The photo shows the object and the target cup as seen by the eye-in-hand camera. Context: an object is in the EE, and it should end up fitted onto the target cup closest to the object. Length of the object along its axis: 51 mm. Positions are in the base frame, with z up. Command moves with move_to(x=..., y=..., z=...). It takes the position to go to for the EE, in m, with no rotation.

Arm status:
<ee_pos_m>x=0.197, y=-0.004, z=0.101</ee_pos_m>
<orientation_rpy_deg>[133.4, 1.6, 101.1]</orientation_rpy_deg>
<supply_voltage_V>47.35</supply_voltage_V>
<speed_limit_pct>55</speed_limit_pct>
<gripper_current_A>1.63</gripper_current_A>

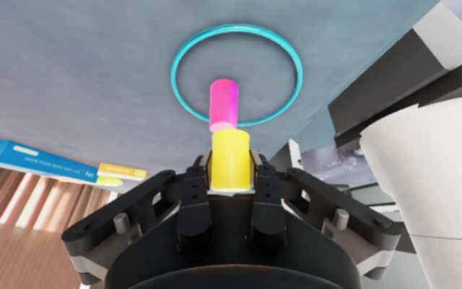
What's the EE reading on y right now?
-0.004
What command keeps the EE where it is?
move_to(x=0.197, y=-0.004, z=0.101)
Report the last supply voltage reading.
47.35 V
